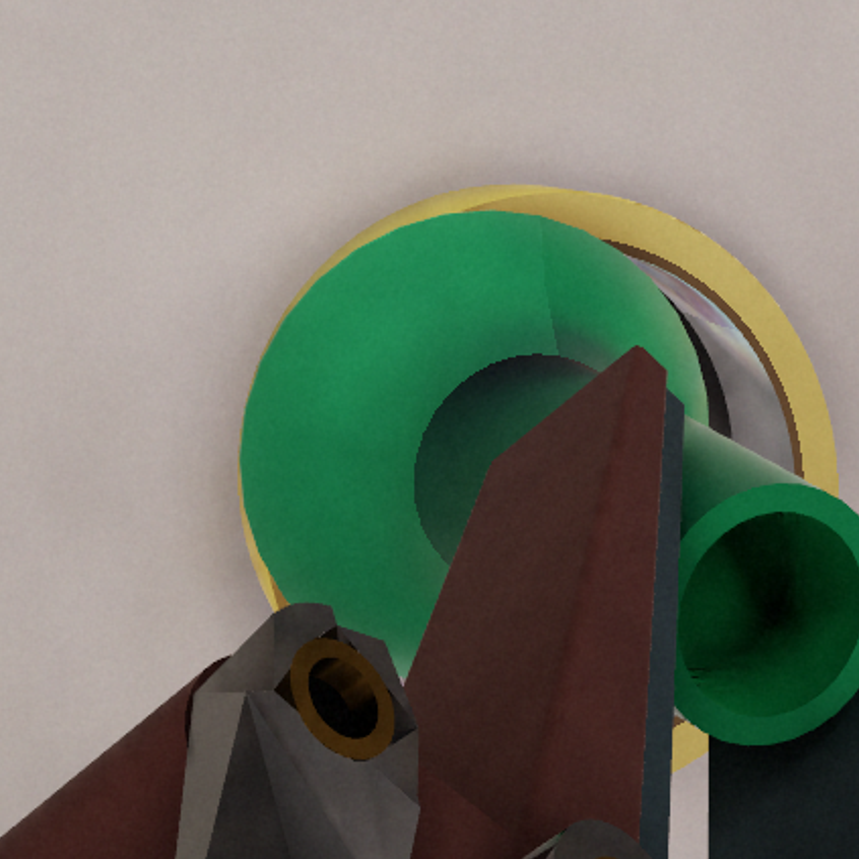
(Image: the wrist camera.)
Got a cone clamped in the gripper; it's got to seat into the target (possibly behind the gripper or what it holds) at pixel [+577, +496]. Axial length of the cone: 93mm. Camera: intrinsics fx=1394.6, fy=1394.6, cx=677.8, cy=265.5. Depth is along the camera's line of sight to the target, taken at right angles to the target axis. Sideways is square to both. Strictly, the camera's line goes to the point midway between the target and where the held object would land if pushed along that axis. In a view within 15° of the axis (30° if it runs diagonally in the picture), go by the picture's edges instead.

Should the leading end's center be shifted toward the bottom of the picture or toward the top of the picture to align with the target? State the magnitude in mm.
Down, 1.1 mm

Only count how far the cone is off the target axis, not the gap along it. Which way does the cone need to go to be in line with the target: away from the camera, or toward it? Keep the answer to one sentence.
It needs to go away from the camera.

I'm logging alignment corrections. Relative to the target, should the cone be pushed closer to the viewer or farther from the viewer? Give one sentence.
It should be pushed farther from the viewer.

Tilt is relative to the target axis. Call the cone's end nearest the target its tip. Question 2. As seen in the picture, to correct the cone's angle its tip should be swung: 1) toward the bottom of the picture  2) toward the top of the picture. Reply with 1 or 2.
1

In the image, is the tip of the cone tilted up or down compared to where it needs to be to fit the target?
up

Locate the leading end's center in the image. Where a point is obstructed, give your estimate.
(485,445)

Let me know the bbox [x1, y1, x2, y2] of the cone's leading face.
[241, 212, 700, 677]

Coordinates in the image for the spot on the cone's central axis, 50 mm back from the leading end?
(598,521)

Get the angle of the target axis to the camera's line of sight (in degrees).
21°

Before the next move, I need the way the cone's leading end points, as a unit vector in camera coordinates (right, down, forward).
[-0.39, -0.05, 0.92]

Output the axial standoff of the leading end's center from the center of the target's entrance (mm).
4.4 mm

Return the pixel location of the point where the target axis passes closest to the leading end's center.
(586,501)

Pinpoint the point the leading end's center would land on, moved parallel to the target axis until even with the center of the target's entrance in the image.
(477,441)
